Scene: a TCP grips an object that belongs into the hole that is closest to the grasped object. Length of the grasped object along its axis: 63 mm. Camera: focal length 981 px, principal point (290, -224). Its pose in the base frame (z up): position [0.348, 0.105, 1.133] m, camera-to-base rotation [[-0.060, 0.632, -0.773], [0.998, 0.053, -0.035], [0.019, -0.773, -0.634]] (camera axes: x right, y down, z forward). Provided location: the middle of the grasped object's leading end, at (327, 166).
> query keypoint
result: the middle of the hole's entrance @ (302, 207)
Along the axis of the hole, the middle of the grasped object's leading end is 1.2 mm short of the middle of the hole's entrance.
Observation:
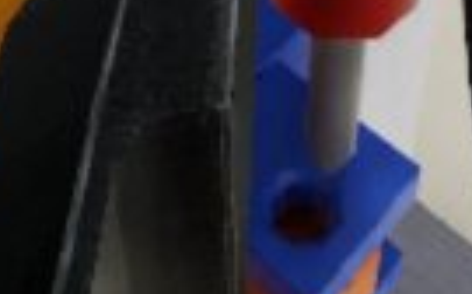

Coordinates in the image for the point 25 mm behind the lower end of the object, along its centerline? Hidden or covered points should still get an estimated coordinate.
(338, 36)

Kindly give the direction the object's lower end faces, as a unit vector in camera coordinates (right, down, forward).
[-0.02, 0.80, 0.59]

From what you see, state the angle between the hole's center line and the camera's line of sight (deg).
27°

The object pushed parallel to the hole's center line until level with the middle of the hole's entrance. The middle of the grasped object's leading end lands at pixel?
(327, 171)

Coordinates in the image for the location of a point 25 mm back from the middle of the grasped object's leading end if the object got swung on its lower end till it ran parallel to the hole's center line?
(337, 46)

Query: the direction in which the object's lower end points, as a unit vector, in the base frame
[0.05, 0.00, -1.00]

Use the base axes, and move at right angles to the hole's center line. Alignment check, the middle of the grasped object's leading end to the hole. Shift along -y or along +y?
-y

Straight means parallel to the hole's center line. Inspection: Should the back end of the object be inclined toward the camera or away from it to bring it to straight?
The back end should be inclined 3° toward the camera.

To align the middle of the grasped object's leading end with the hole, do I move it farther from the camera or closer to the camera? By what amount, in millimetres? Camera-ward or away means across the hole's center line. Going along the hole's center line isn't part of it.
Closer, 5 mm

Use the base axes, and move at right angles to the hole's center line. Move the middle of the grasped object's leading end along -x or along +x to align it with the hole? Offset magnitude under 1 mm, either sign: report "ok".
+x
